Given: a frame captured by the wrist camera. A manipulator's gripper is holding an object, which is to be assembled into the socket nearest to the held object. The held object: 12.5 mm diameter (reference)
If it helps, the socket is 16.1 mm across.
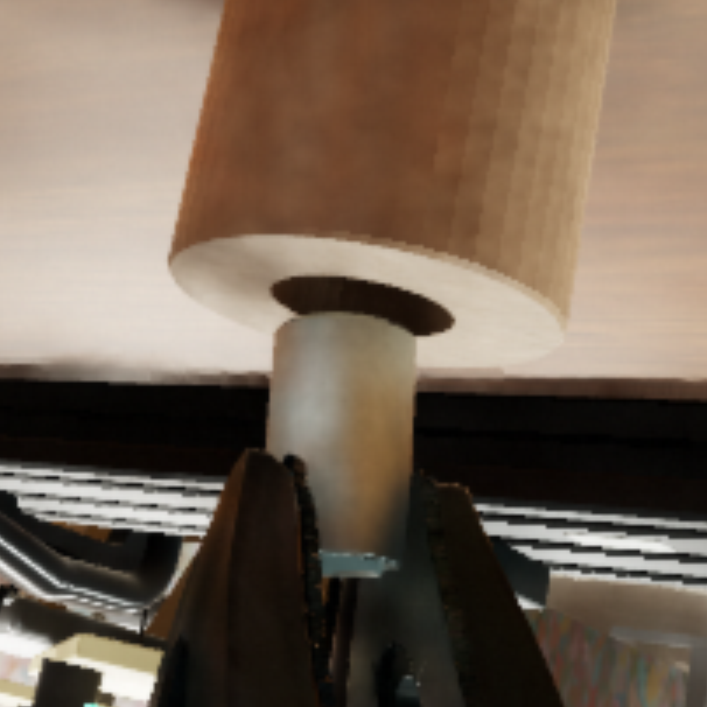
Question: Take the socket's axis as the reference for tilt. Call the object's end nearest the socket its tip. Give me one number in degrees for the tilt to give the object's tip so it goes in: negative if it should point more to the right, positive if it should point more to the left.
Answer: -7°
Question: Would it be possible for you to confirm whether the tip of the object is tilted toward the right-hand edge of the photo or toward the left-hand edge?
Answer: It is tilted toward the left-hand edge.
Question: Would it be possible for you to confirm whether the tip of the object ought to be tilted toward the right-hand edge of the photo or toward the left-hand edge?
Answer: It ought to be tilted toward the right-hand edge.
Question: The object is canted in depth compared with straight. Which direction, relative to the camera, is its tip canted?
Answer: Away from the camera
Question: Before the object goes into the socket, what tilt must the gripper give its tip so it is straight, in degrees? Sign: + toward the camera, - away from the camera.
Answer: +2°
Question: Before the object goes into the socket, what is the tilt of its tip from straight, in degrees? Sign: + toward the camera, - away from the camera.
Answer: -2°
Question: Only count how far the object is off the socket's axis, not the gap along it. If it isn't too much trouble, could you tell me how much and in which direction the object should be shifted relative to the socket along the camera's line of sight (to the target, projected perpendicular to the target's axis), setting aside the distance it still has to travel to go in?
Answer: 2.2 mm toward the camera
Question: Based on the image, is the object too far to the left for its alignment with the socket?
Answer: Yes
